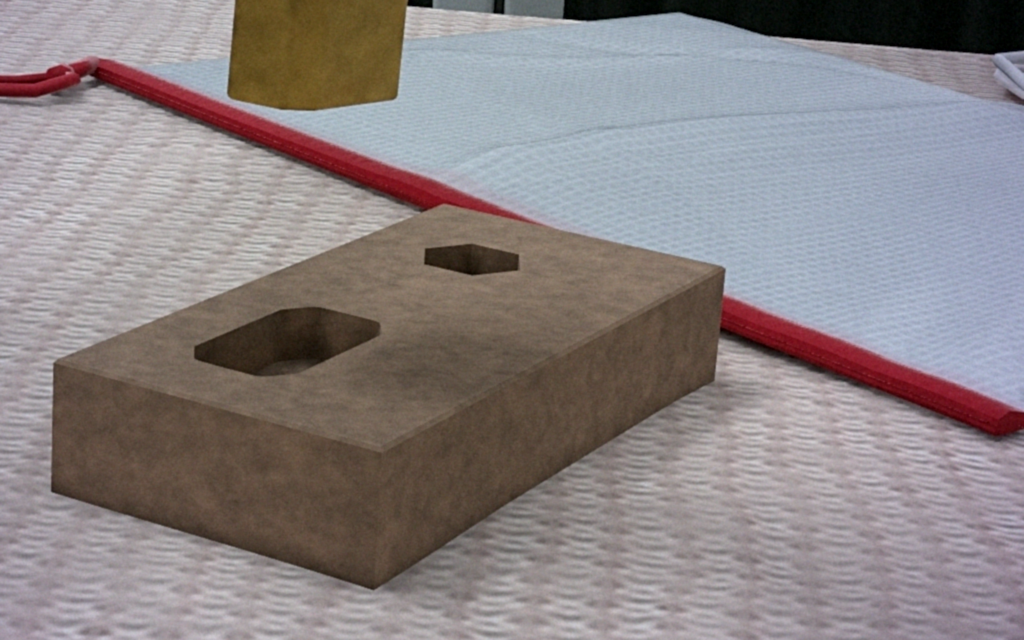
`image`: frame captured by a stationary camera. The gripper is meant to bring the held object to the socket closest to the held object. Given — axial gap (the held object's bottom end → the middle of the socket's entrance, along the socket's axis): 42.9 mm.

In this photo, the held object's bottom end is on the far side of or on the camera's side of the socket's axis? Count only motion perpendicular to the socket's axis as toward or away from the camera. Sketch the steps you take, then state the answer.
Leading end at [313, 97], socket at [289, 340]
Gap along the axis ≈ 42.9 mm
Pushed straight in, it lands at [302, 333]
Its miss has a component of 7.4 px away from the camera
Scale that way ≈ 1.83 px/mm
Offset = 7.4 / 1.83 = 4.0 mm
Answer: far side

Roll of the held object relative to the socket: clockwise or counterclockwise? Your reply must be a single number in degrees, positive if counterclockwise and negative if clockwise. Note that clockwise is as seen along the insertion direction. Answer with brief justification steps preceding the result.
Across its leading end, its midline runs from [270, 88] to [358, 106]
Matched to the socket, that would run from [269, 89] to [358, 106]
So it's rolled about 1° clockwise
Answer: -1

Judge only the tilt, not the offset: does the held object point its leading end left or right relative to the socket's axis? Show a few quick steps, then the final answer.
Leading end at [313, 97]
10 mm back along its center line: [319, 40]
If it were straight, that would be at [316, 40]
The difference has a component of 2.7 px right
At about 5.86 px/mm, that's 2.7 / 5.86 = 0.5 mm
Its back end leans asin(0.5 / 10) = 3° that way, so its leading end points left
Answer: left

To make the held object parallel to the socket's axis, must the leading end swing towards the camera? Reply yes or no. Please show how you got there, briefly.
Leading end at [313, 97]
10 mm back along its center line: [319, 40]
If it were straight, that would be at [316, 40]
The difference has a component of 1.1 px away from the camera
At about 1.27 px/mm, that's 1.1 / 1.27 = 0.9 mm
Its back end leans asin(0.9 / 10) = 5° that way, so its leading end points towards the camera
Answer: no

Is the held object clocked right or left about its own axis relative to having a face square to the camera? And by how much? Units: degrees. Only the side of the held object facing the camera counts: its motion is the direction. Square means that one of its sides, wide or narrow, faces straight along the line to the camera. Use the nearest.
33° left

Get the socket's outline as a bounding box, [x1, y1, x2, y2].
[193, 307, 381, 375]

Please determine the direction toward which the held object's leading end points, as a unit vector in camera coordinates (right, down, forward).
[-0.11, 0.97, 0.23]

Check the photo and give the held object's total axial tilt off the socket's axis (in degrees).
6
